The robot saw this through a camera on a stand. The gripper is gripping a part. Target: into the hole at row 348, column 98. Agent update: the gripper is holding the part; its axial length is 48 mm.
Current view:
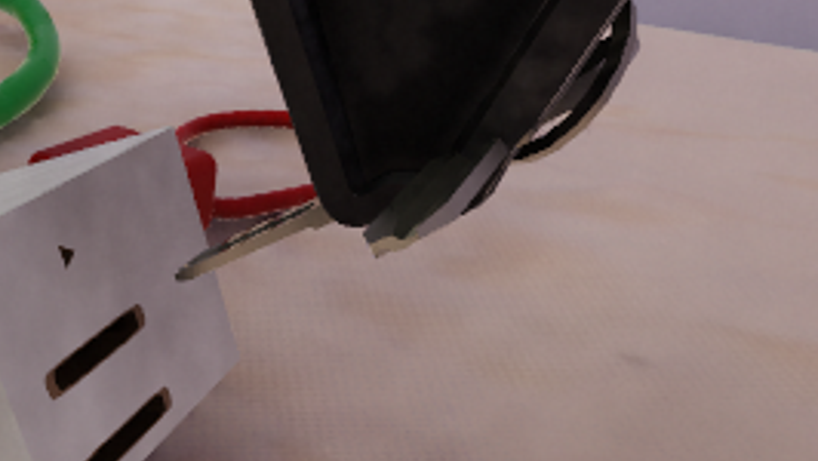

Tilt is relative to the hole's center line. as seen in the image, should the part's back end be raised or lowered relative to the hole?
it should be lowered.
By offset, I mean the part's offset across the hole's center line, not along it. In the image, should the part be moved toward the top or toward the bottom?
Bottom
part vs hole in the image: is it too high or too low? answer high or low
high
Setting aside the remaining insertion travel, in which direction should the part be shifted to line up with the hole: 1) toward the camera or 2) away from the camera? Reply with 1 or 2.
1
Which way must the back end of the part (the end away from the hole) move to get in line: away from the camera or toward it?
Away from the camera
